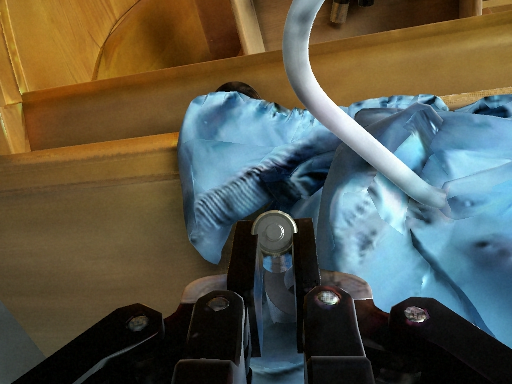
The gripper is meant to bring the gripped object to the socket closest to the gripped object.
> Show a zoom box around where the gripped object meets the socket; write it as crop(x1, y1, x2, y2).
crop(160, 170, 370, 380)
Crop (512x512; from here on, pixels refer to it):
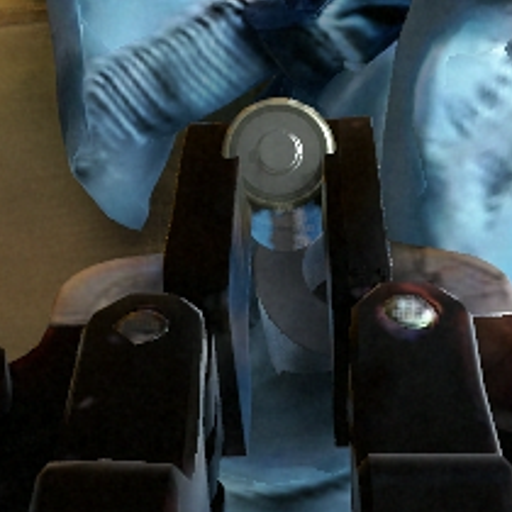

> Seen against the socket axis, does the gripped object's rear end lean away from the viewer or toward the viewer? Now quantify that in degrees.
toward, 14 degrees

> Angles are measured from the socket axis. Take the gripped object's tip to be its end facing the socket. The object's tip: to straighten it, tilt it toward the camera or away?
Toward, by 14°.

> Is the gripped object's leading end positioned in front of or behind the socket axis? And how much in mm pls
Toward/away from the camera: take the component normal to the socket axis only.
in front, 1.1 mm

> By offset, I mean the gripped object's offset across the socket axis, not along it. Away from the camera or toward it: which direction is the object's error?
Toward the camera.

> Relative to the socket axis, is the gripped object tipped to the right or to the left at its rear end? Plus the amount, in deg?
right, 1 degree

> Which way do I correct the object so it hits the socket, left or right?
right

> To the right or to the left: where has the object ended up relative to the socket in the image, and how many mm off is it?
To the left, 10.0 mm
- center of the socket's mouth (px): (346, 266)
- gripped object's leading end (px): (285, 207)
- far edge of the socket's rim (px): (344, 225)
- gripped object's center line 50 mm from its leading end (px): (278, 150)
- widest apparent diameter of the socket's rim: 88 px
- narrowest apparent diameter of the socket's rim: 83 px
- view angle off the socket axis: 19 degrees
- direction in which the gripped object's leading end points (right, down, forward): [0.06, 0.26, 0.96]
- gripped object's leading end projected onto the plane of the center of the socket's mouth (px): (291, 273)
